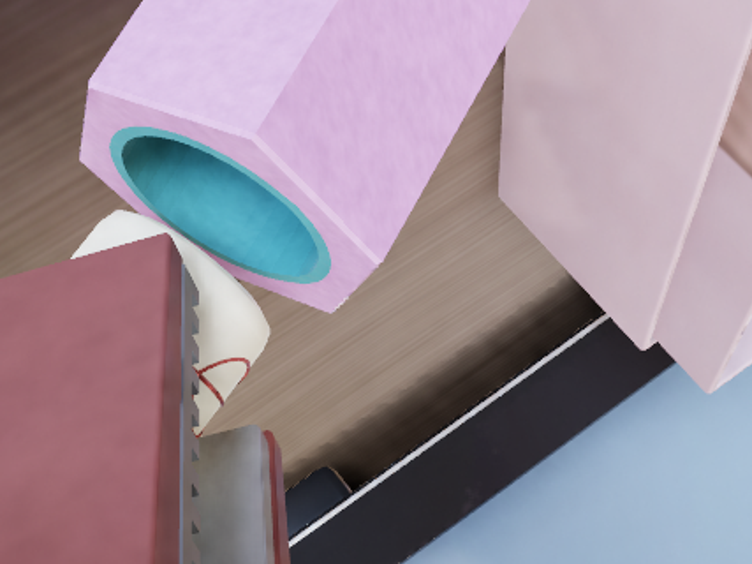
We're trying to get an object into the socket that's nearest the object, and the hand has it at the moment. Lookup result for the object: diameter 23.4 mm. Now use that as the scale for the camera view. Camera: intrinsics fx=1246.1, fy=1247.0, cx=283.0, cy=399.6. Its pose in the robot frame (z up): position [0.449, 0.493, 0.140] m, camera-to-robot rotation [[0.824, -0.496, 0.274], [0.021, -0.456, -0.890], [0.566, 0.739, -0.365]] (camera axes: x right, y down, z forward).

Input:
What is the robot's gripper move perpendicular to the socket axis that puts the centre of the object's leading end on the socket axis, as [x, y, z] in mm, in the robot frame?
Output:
[-0.5, 6.3, 1.3]
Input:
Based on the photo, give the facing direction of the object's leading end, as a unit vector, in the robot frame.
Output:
[0.92, 0.24, -0.30]
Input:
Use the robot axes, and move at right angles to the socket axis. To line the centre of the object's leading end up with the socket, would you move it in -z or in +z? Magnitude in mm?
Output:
+z, 1.3 mm
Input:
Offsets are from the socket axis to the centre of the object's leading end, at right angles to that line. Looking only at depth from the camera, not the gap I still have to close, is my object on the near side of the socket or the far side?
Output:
It's on the far side.
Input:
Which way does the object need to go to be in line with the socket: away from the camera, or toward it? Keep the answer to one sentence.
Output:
It needs to go toward the camera.
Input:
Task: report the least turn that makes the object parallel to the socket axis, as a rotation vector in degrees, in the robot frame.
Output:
[-3, 8, -4]
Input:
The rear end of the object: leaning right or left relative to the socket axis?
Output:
left
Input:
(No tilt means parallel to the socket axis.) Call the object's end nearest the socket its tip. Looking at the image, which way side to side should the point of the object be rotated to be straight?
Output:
Left
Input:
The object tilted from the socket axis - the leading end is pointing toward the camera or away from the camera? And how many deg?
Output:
toward, 8 deg
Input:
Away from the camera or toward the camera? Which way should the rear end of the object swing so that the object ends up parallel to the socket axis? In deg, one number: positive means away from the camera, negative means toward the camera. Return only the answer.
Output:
-8
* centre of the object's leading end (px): [197, 267]
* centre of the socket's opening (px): [219, 209]
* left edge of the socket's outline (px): [122, 148]
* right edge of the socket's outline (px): [314, 269]
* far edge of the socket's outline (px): [199, 242]
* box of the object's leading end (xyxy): [118, 202, 276, 329]
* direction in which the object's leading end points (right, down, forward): [0.60, -0.79, 0.15]
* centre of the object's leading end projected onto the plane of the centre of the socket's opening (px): [218, 232]
